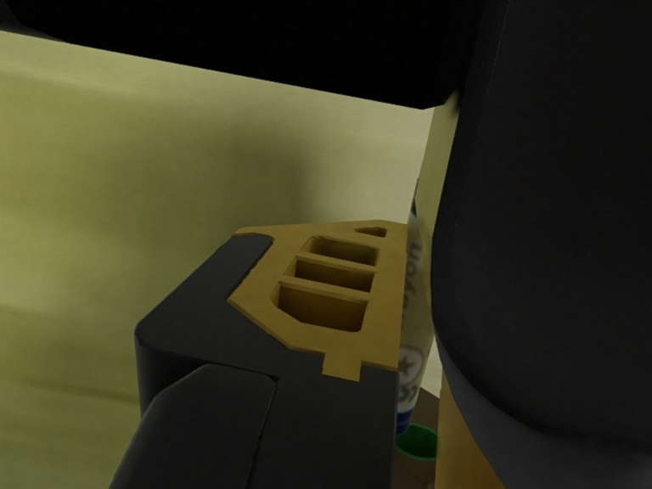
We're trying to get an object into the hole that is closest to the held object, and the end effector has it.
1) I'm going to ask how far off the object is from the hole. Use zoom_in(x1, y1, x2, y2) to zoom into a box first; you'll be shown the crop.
zoom_in(270, 229, 530, 489)
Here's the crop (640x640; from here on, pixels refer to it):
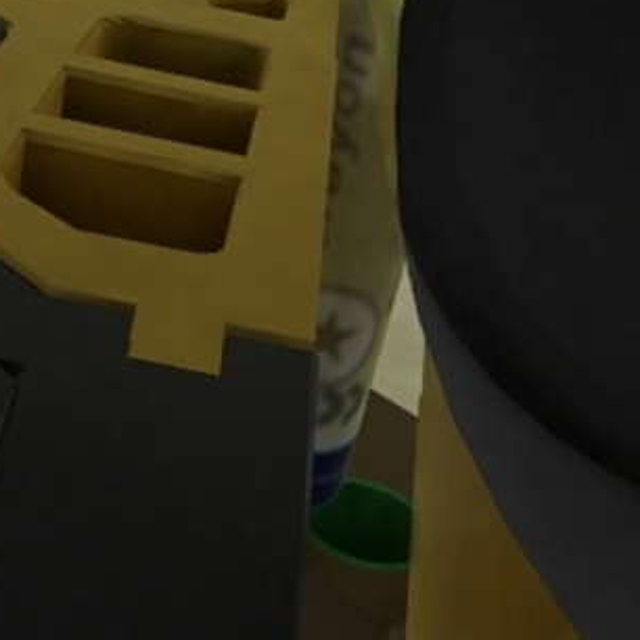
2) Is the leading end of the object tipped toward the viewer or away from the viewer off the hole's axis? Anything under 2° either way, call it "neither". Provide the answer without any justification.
Away
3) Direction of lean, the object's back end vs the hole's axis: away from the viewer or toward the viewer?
Toward
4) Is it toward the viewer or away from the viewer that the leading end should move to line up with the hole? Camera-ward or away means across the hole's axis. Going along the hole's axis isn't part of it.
Away
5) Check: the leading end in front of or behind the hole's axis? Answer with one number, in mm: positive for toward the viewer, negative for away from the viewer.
3.5
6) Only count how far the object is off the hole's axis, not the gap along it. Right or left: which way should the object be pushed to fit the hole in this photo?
It should be pushed to the right.
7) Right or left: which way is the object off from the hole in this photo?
It's off to the left.
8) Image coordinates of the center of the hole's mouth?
(363, 521)
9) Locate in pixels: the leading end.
(282, 478)
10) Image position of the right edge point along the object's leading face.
(337, 496)
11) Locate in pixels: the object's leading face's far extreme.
(292, 443)
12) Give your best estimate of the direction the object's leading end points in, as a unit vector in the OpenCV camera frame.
[-0.16, 0.88, 0.44]
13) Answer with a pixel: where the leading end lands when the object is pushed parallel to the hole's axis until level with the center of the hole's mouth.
(272, 516)
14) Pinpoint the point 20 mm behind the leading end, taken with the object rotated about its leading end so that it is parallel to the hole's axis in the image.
(331, 276)
